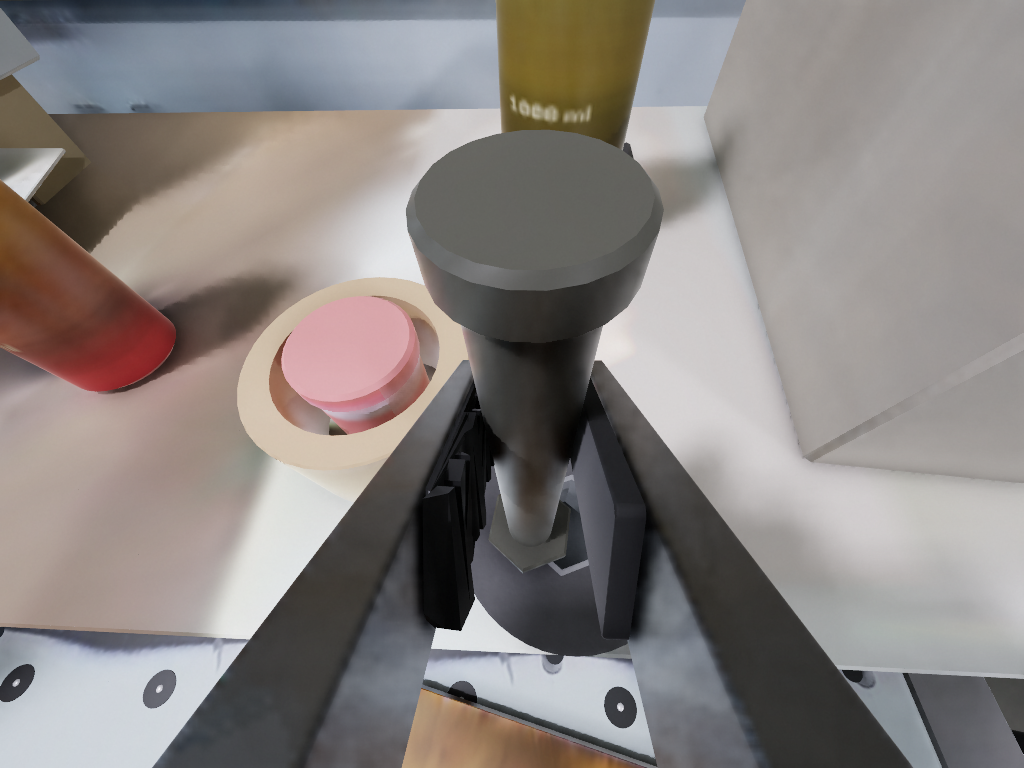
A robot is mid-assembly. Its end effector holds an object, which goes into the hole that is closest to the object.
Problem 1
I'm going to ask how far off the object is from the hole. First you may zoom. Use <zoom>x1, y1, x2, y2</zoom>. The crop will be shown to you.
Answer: <zoom>370, 360, 660, 650</zoom>
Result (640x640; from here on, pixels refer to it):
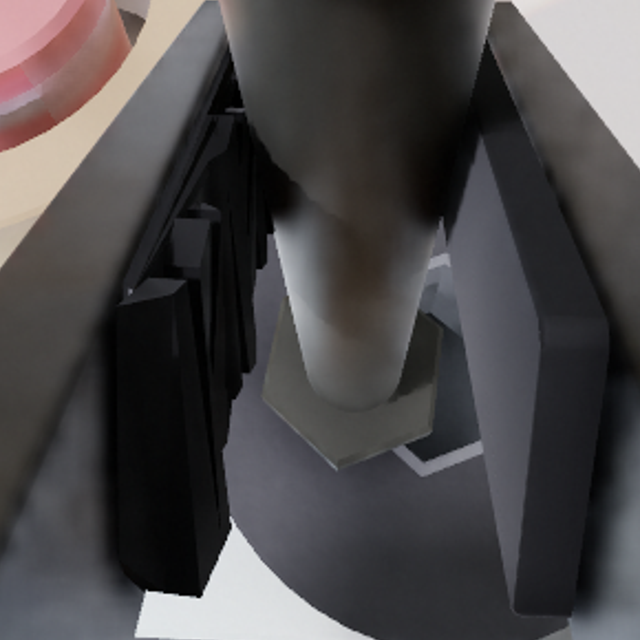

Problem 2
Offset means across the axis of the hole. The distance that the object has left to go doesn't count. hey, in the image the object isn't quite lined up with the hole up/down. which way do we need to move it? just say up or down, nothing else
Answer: up

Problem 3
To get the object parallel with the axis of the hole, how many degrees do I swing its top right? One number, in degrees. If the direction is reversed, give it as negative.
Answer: 0

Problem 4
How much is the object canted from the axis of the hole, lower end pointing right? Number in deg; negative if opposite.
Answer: 0

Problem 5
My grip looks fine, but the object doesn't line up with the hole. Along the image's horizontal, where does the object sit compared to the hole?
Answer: To the left of it.

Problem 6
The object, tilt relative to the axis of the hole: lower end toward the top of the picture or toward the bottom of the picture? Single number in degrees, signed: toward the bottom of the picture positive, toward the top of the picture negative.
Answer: -1

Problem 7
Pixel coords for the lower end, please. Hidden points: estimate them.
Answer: [353, 368]

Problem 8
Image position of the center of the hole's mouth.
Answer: [434, 357]

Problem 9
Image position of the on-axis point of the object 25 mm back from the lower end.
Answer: [355, 335]

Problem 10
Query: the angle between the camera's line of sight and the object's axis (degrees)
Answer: 11°

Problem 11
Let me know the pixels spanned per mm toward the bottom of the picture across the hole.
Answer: 5.7

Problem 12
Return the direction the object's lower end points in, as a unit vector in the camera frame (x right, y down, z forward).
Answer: [0.03, 0.53, 0.85]

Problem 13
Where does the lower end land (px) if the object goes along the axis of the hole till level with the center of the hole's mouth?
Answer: [353, 369]

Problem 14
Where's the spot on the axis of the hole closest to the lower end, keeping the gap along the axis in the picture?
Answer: [435, 355]
